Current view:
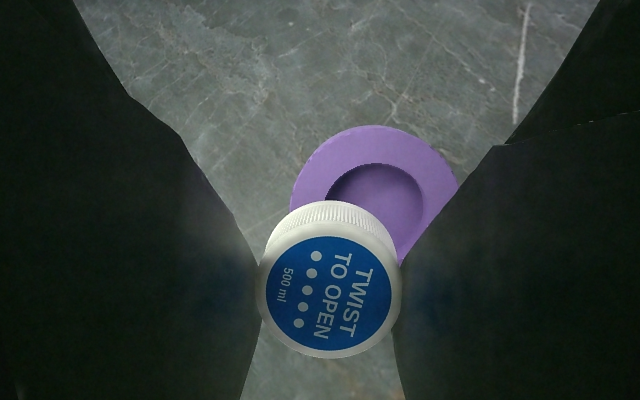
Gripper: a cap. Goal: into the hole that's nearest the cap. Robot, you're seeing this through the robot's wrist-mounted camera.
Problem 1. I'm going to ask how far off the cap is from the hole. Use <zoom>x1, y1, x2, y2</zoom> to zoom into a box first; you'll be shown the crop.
<zoom>220, 50, 520, 350</zoom>
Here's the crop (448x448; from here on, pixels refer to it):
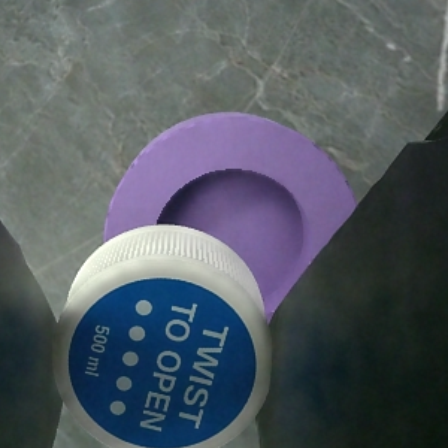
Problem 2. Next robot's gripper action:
Move the cap 13.1 mm to the right and 1.0 mm toward the viewer. Then push it straight in.
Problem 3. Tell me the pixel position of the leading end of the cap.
x=164, y=319
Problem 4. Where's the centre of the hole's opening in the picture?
x=231, y=247
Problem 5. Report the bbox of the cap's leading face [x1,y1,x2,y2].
[67, 225, 263, 406]
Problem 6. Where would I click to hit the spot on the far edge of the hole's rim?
x=238, y=322
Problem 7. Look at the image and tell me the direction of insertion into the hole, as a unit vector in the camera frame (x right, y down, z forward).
[0.05, -0.22, 0.97]
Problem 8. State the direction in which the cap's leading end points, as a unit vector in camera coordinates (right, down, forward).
[0.05, -0.25, 0.97]
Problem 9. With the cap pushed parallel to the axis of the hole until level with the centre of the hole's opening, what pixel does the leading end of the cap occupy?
x=169, y=258
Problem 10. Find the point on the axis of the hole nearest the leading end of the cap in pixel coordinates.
x=248, y=305
